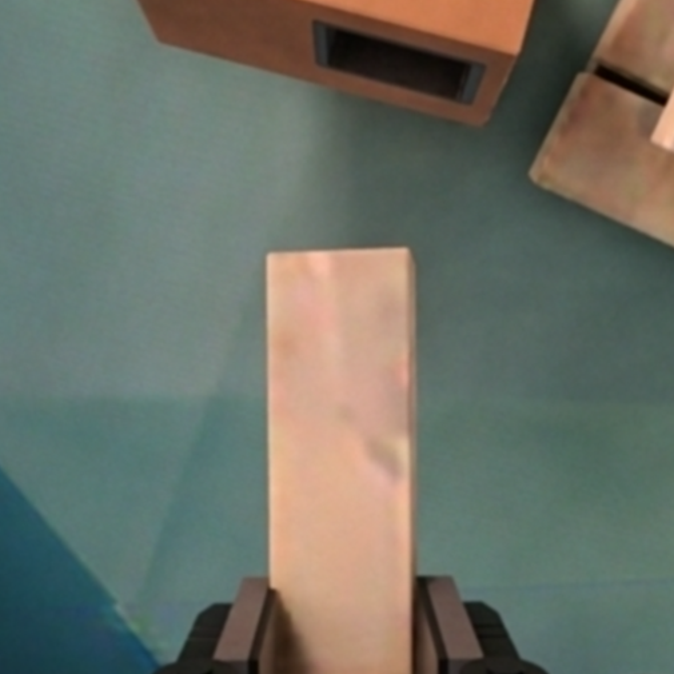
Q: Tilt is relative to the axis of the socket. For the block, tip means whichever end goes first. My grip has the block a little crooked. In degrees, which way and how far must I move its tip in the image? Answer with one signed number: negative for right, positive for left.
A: -15.6°

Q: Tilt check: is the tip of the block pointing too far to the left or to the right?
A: left

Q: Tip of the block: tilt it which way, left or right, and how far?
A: 15.6° to the right
